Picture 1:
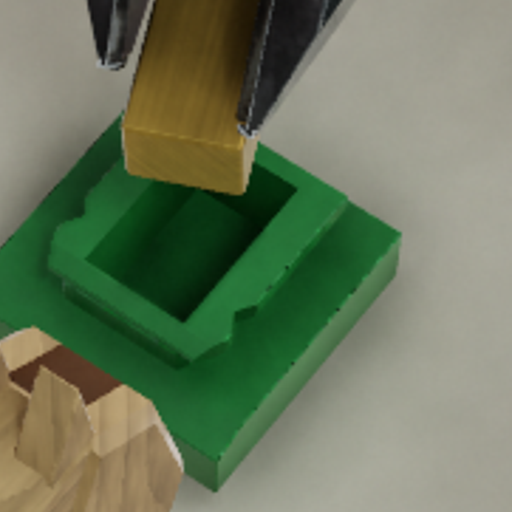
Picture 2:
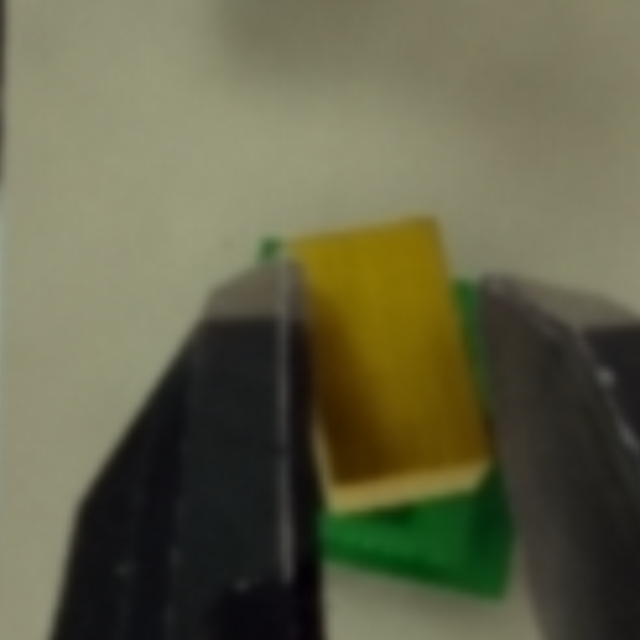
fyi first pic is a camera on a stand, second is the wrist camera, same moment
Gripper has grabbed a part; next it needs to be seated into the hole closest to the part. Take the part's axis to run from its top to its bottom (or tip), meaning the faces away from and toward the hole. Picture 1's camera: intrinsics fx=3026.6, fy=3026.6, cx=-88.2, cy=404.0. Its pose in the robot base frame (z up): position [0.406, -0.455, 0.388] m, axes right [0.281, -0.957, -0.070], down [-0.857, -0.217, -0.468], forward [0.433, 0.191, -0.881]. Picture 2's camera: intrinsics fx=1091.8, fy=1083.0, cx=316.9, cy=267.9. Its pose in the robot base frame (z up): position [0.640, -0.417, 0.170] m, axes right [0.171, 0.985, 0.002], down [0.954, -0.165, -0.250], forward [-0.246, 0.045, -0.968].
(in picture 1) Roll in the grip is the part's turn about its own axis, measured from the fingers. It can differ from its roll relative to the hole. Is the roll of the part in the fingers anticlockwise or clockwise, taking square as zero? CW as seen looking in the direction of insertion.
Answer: anticlockwise

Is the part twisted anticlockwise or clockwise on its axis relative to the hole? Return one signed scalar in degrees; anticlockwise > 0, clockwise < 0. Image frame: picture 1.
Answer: +23

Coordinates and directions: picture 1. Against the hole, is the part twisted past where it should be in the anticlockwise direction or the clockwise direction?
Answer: anticlockwise

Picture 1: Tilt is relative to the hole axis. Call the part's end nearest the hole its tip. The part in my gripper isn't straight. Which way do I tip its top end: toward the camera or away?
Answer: Away from the camera.

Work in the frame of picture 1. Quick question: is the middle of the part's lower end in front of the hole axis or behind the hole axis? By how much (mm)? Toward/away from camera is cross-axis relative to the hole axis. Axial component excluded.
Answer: 0 mm

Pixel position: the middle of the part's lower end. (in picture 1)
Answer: x=206, y=99

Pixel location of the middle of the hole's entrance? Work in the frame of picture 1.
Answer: x=191, y=224

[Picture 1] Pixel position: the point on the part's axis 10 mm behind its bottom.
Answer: x=204, y=65

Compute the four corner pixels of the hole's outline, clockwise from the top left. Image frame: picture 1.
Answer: x=199, y=126, x=300, y=188, x=183, y=324, x=82, y=259

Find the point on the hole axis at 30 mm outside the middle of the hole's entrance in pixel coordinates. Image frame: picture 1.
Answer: x=194, y=106

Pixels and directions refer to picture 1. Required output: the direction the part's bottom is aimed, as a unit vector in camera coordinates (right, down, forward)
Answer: [0.12, 0.35, 0.93]

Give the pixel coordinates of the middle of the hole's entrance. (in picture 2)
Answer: x=378, y=417

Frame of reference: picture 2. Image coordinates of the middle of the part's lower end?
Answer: x=379, y=384

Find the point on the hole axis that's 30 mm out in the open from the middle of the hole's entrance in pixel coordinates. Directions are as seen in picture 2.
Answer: x=393, y=385

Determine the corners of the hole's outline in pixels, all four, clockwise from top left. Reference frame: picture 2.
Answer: x=337, y=308, x=460, y=335, x=421, y=532, x=292, y=502

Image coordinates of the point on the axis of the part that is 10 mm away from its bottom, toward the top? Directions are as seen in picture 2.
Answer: x=384, y=357

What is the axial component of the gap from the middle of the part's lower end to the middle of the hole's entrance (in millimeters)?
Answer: 32

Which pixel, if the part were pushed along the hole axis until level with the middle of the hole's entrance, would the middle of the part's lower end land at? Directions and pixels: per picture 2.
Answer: x=366, y=418

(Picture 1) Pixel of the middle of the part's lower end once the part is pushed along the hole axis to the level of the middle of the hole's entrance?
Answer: x=203, y=227

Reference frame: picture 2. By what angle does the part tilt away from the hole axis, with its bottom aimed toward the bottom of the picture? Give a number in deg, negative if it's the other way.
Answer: +7
